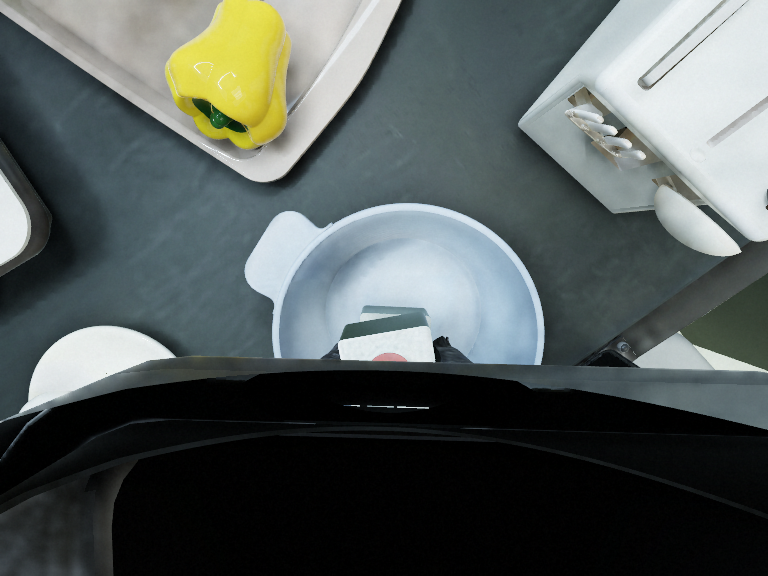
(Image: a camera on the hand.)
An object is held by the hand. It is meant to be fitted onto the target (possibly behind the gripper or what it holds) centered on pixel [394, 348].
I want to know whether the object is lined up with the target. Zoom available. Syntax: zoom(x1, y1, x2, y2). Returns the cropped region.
zoom(310, 270, 460, 420)
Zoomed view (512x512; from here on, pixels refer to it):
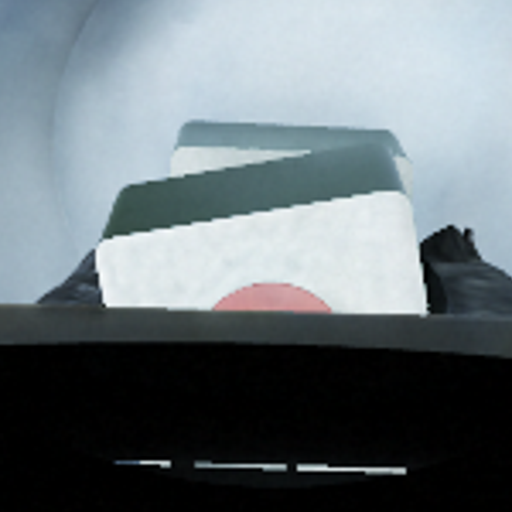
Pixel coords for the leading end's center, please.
[274, 286]
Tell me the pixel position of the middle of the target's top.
[286, 267]
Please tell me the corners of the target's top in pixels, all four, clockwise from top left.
[169, 145], [415, 156], [400, 386], [161, 375]
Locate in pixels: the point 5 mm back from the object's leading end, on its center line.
[275, 300]
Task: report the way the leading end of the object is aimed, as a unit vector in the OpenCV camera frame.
[0.01, -0.21, 0.98]
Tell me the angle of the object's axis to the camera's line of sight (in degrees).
22
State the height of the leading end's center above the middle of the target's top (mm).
20.3
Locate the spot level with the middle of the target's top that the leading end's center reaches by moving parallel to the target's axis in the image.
[272, 244]
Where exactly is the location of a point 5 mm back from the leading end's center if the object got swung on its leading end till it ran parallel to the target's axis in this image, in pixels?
[275, 298]
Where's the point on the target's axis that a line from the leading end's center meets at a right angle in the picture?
[291, 312]
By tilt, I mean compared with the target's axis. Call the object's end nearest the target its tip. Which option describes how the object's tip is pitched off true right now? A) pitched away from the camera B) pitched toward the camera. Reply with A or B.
B
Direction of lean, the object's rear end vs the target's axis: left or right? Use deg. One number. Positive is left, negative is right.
1
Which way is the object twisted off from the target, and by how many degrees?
Counterclockwise, 13°
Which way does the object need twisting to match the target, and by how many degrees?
Clockwise, 13°
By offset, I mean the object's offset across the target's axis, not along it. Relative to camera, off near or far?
Near
